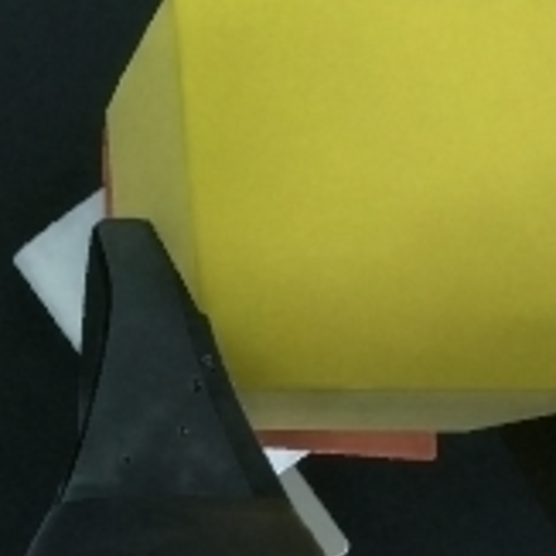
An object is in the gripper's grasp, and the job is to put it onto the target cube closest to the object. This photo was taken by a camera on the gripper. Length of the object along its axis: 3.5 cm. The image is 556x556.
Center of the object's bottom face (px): [276, 260]
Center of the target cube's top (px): [261, 281]
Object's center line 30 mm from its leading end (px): [375, 185]
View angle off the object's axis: 20°
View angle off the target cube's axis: 6°
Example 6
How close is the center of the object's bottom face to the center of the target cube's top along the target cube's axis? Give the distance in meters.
Can't tell exactly from nearly end-on: roughly 0.0000 to 0.0160 m. A side view would settle it.
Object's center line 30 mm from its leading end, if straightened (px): [309, 231]
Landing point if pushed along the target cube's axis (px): [271, 265]
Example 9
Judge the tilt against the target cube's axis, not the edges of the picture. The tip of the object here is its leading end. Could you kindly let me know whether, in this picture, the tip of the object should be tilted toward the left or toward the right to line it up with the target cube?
The tip should be tilted toward the right.
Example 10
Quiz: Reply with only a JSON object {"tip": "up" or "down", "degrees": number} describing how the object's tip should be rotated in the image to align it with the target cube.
{"tip": "up", "degrees": 7}
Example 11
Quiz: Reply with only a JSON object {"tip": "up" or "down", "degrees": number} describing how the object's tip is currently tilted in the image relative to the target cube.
{"tip": "down", "degrees": 7}
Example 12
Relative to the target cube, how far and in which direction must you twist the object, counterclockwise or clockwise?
Twist it 4° clockwise.
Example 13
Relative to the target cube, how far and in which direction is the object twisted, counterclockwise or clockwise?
It's twisted 4° counterclockwise.
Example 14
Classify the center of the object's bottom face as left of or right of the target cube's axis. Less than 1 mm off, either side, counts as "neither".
Right
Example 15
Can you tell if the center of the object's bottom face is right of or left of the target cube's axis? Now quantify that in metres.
Right, 0.0013 m
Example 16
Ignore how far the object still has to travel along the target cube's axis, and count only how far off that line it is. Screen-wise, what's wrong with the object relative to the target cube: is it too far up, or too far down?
It's too far up on the screen.
